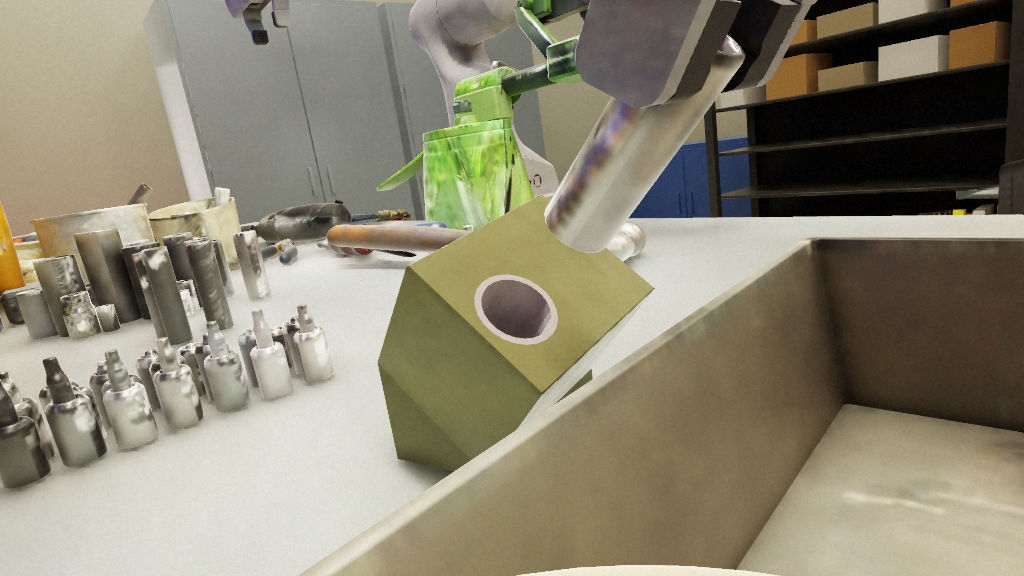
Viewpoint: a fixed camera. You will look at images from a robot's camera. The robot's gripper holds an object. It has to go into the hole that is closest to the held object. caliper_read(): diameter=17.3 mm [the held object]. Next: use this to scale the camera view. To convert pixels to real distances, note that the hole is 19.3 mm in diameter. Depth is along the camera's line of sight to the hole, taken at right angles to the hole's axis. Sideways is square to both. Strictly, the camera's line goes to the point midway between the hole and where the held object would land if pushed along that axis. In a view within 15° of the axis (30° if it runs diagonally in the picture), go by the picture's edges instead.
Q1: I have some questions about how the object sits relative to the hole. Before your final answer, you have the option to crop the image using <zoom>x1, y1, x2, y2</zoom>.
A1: <zoom>390, 80, 780, 470</zoom>
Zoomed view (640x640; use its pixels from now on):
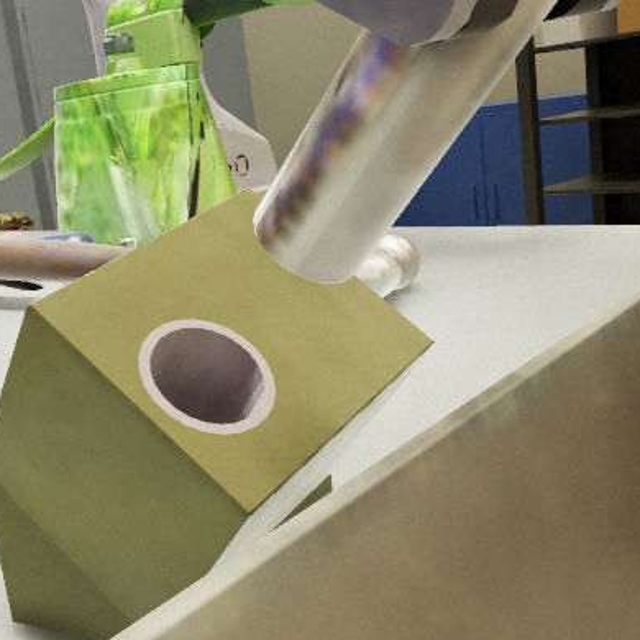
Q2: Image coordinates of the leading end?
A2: (305, 242)
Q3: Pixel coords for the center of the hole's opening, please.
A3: (208, 374)
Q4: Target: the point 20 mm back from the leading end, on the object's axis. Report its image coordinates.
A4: (377, 133)
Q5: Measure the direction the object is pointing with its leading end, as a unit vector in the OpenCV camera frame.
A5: [-0.39, 0.64, 0.67]
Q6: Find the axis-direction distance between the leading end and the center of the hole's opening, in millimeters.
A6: 25.7 mm
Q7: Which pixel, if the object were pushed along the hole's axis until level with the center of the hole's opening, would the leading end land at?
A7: (241, 353)
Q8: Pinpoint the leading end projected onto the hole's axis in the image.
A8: (270, 261)
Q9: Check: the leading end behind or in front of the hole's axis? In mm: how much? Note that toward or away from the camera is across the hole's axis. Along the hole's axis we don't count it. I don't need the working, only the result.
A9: Behind, 7.7 mm
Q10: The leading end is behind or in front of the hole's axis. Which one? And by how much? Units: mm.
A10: Behind, 7.7 mm
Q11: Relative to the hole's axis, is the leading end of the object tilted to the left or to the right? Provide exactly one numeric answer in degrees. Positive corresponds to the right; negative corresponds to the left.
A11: -3
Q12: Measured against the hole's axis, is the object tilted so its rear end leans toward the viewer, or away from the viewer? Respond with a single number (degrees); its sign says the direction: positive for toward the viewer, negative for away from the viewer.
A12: -3
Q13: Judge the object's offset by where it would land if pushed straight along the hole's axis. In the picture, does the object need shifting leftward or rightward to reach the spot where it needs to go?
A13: It needs shifting leftward.
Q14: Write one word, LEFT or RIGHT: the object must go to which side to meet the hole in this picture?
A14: LEFT
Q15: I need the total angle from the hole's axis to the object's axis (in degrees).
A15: 4 deg
